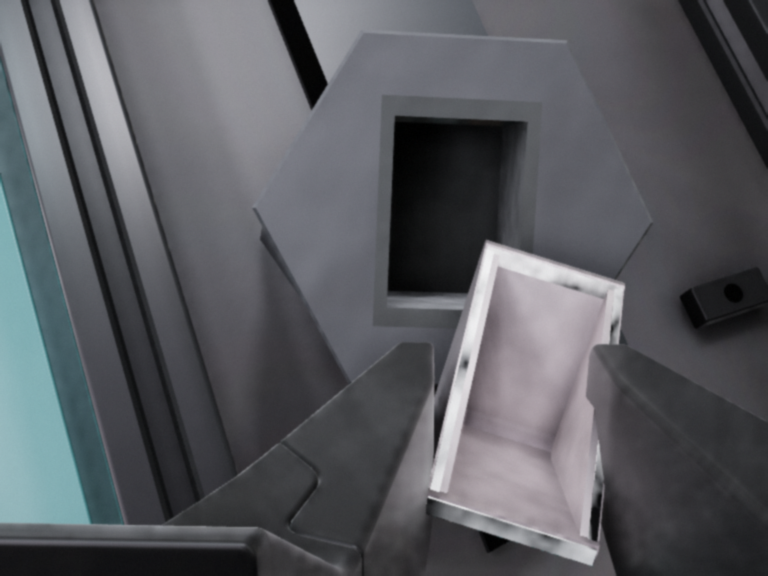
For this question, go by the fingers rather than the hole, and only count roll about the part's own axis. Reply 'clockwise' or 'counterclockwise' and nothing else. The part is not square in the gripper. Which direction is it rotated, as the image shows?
clockwise
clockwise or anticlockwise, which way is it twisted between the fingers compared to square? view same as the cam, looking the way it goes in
clockwise
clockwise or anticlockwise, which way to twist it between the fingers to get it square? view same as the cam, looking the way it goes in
anticlockwise
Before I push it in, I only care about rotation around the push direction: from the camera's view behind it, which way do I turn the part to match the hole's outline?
Counterclockwise
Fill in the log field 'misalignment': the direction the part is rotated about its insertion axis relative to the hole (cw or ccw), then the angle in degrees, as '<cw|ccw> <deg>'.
cw 15
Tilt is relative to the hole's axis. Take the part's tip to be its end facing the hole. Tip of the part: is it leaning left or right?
Right.
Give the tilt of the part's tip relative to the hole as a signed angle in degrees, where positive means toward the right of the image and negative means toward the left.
+7°
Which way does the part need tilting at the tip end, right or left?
Left
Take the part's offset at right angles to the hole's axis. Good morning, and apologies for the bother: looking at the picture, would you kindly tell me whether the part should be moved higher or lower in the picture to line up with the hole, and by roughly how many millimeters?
Higher, by 18 mm
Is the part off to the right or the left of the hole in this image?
The right
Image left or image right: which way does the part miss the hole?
Image right
